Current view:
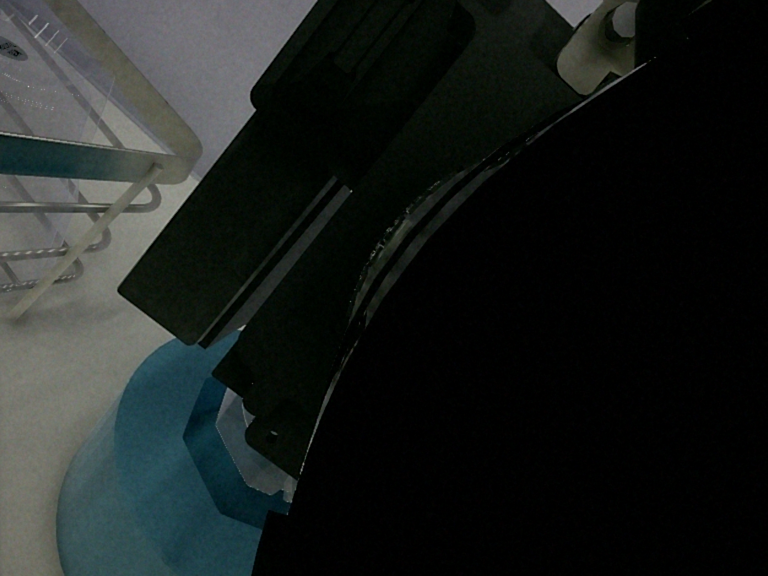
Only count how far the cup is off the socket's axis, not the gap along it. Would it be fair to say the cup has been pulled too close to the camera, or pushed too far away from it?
pushed
